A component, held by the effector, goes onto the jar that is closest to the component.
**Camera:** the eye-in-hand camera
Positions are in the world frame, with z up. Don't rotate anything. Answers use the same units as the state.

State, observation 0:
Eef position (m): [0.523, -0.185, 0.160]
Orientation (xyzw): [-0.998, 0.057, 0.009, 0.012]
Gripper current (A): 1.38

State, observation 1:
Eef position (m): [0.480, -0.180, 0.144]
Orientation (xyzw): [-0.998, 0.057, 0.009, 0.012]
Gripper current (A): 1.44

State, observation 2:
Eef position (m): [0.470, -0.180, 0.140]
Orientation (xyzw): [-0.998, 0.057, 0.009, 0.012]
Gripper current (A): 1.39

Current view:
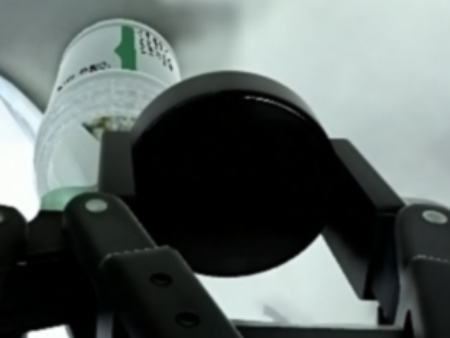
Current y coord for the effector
-0.180 m

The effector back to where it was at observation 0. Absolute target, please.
[0.523, -0.185, 0.160]

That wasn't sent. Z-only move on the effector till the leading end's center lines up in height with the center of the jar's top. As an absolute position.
[0.470, -0.180, 0.134]
